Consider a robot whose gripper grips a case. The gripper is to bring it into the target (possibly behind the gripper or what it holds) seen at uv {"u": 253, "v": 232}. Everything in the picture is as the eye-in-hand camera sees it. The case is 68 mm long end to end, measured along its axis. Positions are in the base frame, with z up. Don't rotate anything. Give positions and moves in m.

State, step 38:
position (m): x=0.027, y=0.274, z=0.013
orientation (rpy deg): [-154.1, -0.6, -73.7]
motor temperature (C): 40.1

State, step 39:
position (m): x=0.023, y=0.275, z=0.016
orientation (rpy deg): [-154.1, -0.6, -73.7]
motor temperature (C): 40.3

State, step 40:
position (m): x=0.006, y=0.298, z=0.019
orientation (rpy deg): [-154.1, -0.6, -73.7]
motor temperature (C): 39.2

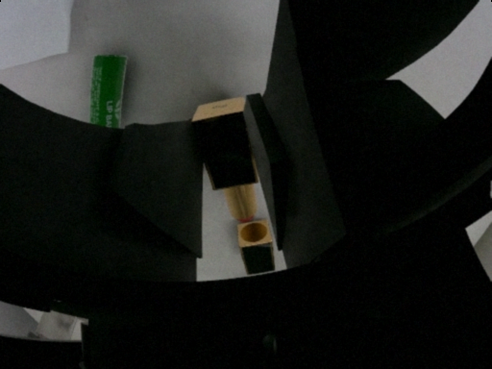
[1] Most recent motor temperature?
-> 39.2 C
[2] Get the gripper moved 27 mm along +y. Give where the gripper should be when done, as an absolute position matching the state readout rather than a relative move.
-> x=0.006, y=0.325, z=0.019
